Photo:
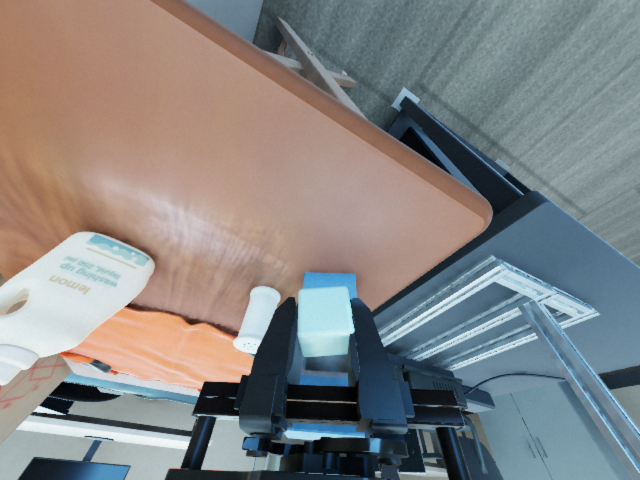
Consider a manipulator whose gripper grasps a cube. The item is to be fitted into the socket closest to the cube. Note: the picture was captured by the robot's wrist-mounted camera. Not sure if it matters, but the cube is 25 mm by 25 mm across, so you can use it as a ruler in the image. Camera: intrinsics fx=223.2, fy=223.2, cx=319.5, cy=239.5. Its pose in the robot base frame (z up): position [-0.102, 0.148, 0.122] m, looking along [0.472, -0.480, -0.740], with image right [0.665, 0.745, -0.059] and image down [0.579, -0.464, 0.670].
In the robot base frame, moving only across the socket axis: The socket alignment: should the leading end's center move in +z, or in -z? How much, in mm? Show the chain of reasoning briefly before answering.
Move right ≈ 0.6 mm, along [0.64, 0.76, -0.06]
Move away from the camera ≈ 4.5 mm, along [-0.04, -0.05, -1.00]
z: 0.6 × -0.06 + 4.5 × -1.0 = -4.5 mm
Answer: -z, 4.5 mm

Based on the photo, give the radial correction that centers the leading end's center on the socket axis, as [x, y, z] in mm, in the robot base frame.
[0.2, 0.3, -4.6]

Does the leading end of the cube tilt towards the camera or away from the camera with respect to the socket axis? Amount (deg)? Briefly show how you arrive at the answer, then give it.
Leading end at [325, 332]
20 mm back along its center line: [324, 313]
If it were straight, that would be at [325, 312]
The difference has a component of 0.8 px towards the camera
At about 1.92 px/mm, that's 0.8 / 1.92 = 0.4 mm
Its tail end leans asin(0.4 / 20) = 1° that way, so its leading end points away from the camera
Answer: Away, 1°

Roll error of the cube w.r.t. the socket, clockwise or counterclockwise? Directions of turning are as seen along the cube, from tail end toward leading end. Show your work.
Across its leading end, its midline runs from [302, 333] to [348, 330]
Matched to the socket, that would run from [303, 331] to [348, 333]
So it's rolled about 7° counterclockwise
Answer: Counterclockwise

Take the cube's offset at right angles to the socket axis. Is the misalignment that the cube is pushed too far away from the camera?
No

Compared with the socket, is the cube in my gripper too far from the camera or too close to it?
It's too close to the camera.
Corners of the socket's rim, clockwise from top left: [307, 324], [349, 326], [350, 373], [302, 369]
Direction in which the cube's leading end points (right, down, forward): [0.04, 0.73, 0.68]
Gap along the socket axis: 29.7 mm
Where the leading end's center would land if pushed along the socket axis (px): [326, 354]
